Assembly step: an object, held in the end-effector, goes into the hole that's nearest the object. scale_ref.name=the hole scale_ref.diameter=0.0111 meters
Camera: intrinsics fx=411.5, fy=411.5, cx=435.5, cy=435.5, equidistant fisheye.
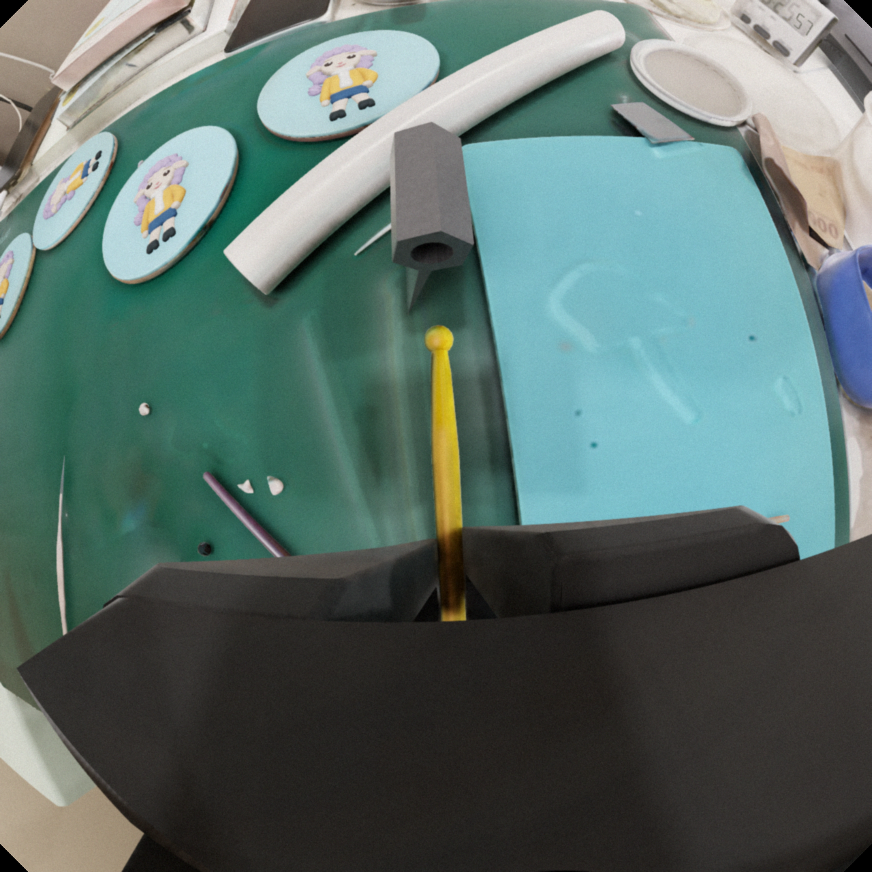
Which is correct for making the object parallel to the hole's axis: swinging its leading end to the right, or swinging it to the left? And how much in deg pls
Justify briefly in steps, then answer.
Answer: Leading end at (437, 325)
50 mm back along its center line: (449, 532)
If it were straight, that would be at (451, 533)
The difference has a component of 1.4 px to the left
At about 4.23 px/mm, that's 1.4 / 4.23 = 0.3 mm
Its rear end leans asin(0.3 / 50) = 0° that way
Answer: 0°
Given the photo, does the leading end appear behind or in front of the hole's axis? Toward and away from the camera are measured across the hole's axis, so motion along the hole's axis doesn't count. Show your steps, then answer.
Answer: Leading end at (437, 325), hole at (431, 253)
Gap along the axis ≈ 19.6 mm
Pushed straight in, it lands at (433, 256)
Its miss has a component of 3.0 px away from the viewer
Scale that way ≈ 1.86 px/mm
Offset = 3.0 / 1.86 = 1.6 mm
Answer: Behind
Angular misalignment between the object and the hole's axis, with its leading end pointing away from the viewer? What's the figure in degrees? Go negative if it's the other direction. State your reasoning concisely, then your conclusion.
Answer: Leading end at (437, 325)
50 mm back along its center line: (449, 532)
If it were straight, that would be at (451, 533)
The difference has a component of 1.5 px away from the viewer
At about 0.67 px/mm, that's 1.5 / 0.67 = 2.2 mm
Its rear end leans asin(2.2 / 50) = 3° that way, so its leading end points toward the viewer
Answer: -3
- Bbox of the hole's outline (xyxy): [410, 242, 453, 263]
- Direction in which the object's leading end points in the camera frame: [-0.06, -1.00, 0.03]
